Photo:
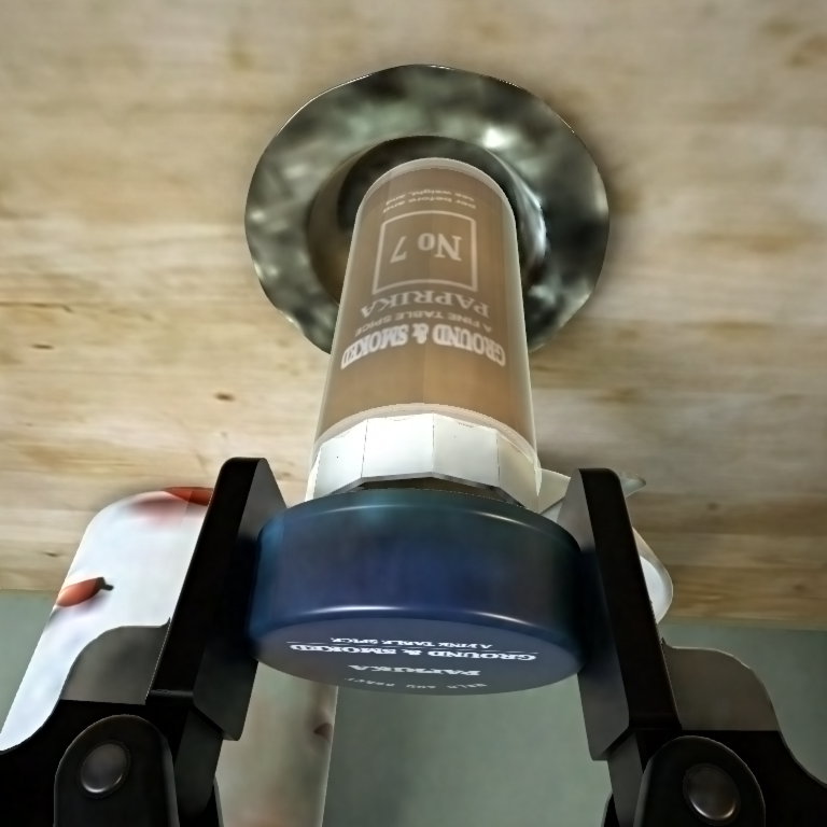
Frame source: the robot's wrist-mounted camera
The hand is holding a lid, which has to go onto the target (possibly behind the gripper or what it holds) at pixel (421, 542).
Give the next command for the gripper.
Swing the lid's tail end 7 deg towards the camera, pivoting on its leading end. Shift the lid 12.7 mm away from the camera. Then guide it straight on.
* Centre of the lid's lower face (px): (418,560)
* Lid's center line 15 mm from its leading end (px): (413,656)
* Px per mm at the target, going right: 5.3
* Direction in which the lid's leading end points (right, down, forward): [0.05, -0.83, 0.55]
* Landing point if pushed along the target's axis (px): (420,505)
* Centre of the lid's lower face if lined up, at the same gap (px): (419,594)
